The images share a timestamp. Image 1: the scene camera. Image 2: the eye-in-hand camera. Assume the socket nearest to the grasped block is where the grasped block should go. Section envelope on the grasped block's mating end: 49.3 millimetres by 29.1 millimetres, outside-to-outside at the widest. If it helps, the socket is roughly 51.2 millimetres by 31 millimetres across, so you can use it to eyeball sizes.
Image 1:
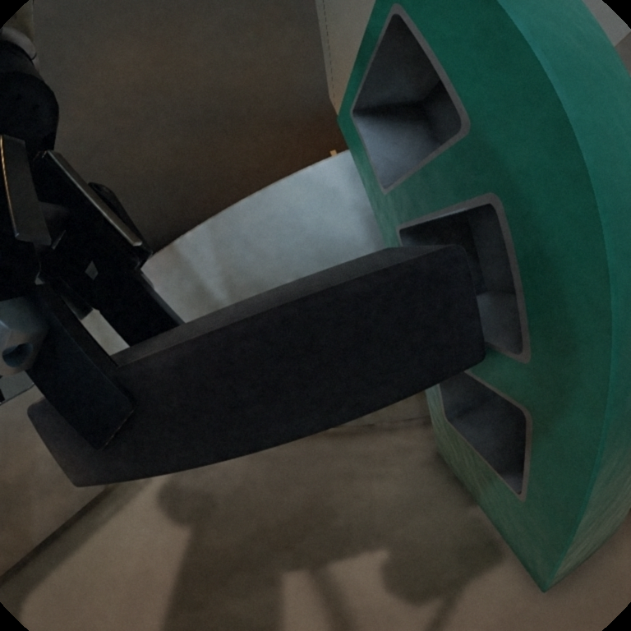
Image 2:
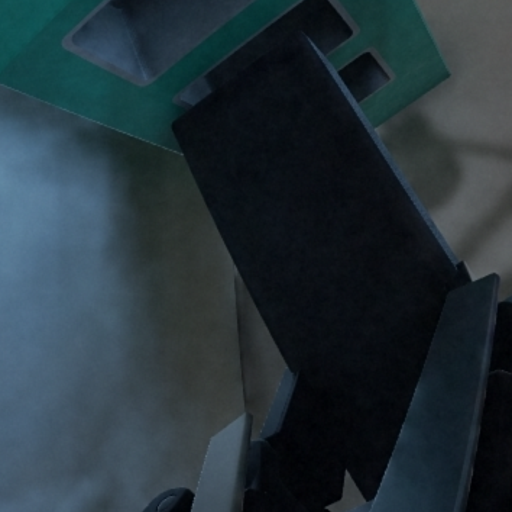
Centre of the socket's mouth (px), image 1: (448, 276)
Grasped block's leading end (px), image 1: (433, 291)
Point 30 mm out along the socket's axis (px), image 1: (341, 315)
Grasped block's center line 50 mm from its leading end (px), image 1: (271, 352)
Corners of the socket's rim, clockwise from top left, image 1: (397, 229), (492, 199), (524, 357), (423, 315)
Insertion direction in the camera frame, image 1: [0.94, -0.34, 0.01]
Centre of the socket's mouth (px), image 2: (269, 63)
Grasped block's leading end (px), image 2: (251, 90)
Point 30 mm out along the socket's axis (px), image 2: (315, 142)
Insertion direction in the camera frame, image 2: [-0.48, -0.79, 0.38]
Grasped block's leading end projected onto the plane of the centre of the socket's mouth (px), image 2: (250, 88)
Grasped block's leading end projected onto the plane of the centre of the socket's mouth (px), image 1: (435, 290)

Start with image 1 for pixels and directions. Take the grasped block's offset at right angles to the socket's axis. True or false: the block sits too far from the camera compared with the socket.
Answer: True

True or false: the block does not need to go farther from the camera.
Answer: True

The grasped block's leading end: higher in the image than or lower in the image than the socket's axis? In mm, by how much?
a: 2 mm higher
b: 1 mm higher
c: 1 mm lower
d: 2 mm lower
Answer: d

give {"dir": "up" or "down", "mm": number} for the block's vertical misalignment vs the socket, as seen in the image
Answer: {"dir": "down", "mm": 2}

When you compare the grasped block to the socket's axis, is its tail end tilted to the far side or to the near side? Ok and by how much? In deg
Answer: 0 deg

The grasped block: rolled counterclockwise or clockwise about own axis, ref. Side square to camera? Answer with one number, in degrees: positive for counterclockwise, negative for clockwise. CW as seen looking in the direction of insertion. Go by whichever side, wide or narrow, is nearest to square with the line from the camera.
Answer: -16

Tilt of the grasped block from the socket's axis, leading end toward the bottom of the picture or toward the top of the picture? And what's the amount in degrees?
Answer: Up, 1 deg

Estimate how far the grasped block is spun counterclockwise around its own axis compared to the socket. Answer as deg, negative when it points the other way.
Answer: -2

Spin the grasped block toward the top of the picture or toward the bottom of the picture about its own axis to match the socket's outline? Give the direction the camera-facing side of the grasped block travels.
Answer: Up

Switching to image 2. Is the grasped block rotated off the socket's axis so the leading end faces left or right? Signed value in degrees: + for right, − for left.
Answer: -1
